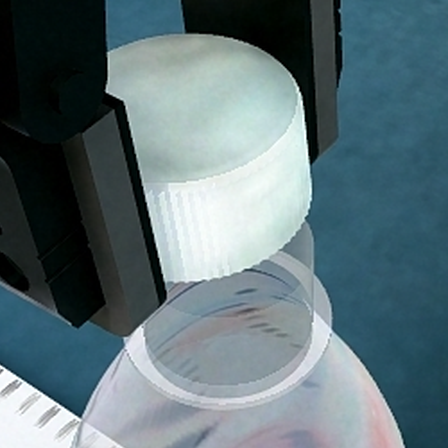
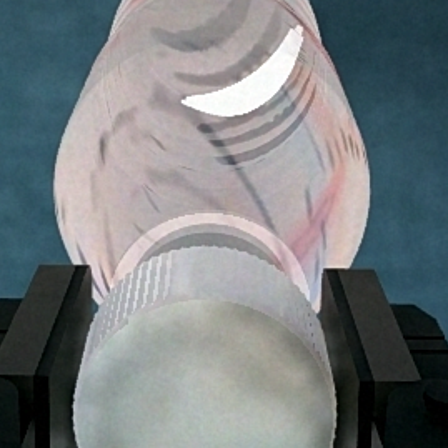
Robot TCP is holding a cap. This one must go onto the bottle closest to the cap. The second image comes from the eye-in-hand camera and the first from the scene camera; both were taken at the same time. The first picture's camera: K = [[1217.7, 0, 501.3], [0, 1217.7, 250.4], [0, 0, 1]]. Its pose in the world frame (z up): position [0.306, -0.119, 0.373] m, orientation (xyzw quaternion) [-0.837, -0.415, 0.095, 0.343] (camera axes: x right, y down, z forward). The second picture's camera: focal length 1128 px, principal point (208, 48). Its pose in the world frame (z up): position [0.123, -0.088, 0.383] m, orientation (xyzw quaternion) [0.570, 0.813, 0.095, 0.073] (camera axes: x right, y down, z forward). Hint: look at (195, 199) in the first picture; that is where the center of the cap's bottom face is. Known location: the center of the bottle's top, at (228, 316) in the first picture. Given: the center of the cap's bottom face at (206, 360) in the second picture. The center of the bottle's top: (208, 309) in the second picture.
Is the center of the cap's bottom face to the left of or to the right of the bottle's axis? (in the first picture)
Left
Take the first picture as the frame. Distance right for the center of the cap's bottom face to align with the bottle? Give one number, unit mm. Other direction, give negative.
3.4
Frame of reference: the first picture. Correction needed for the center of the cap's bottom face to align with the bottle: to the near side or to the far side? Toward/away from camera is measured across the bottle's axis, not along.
Near side
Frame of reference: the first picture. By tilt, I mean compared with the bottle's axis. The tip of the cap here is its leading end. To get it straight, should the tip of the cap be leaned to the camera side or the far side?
Lean it 3.6° to the far side.
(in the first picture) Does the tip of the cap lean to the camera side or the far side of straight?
It leans to the camera side, by 3.6°.
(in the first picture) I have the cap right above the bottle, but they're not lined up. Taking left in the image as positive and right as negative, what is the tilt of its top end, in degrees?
3.6°
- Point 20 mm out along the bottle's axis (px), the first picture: (222, 231)
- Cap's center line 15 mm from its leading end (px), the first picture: (181, 117)
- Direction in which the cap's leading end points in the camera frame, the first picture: [-0.05, 0.69, 0.72]
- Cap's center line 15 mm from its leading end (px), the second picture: (205, 412)
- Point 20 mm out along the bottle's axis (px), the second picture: (207, 374)
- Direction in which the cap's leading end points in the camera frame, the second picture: [0.01, -0.15, 0.99]
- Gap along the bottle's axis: 24.0 mm
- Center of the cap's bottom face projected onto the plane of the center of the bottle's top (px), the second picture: (207, 282)
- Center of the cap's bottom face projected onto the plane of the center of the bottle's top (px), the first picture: (204, 304)
